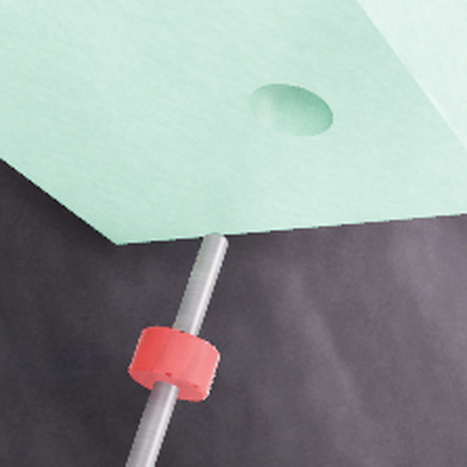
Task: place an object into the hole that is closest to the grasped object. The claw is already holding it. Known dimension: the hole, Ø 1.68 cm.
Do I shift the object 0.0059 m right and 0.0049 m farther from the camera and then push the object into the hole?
Yes. It's already straight, so go ahead.
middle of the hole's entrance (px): (290, 111)
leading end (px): (217, 235)
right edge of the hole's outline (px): (332, 123)
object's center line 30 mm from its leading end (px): (165, 391)
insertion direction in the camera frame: [0.30, -0.91, 0.29]
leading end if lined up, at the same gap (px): (245, 256)
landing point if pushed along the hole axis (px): (265, 88)
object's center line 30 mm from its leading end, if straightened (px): (167, 391)
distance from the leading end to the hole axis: 0.0077 m
